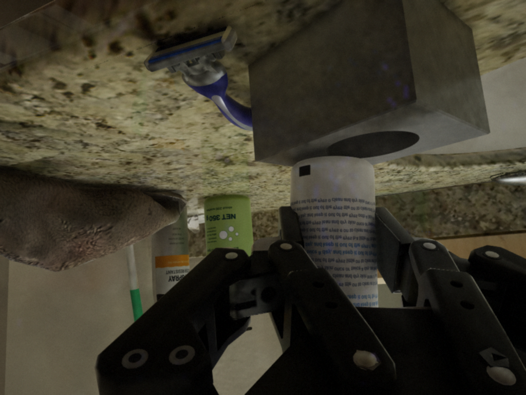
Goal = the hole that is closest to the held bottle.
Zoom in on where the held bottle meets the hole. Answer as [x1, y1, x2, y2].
[230, 70, 470, 310]
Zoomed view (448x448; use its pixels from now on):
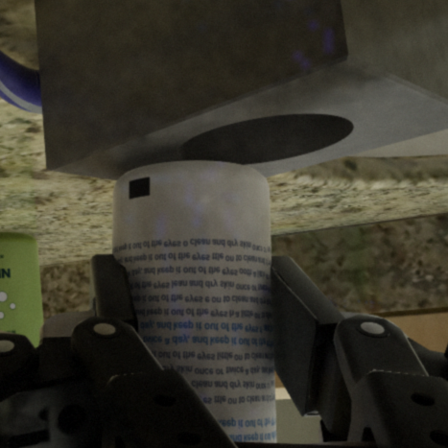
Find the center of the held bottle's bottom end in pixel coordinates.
(189, 176)
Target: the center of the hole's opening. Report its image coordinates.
(262, 142)
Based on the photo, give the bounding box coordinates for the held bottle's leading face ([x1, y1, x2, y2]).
[117, 157, 264, 192]
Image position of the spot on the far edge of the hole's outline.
(261, 162)
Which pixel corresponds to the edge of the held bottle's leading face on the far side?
(194, 192)
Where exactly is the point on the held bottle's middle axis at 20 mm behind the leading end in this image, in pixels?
(190, 257)
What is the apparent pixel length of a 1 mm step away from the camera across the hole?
1.2
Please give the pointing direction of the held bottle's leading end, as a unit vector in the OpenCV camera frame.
[0.02, -0.99, 0.16]
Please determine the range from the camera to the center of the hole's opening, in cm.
16.7 cm
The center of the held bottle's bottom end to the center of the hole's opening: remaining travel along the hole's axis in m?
0.0033 m
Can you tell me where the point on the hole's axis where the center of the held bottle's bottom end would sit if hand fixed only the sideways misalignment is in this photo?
(264, 156)
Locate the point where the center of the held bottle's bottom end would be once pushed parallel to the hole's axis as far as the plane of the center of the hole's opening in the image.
(188, 163)
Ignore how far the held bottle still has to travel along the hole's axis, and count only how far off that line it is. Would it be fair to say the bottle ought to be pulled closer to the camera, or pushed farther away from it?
pulled
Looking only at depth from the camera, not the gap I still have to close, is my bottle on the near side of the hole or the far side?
It's on the far side.
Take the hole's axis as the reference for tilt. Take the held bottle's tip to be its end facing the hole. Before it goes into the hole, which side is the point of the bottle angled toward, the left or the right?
It's angled toward the right.
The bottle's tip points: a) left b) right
b
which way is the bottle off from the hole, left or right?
left
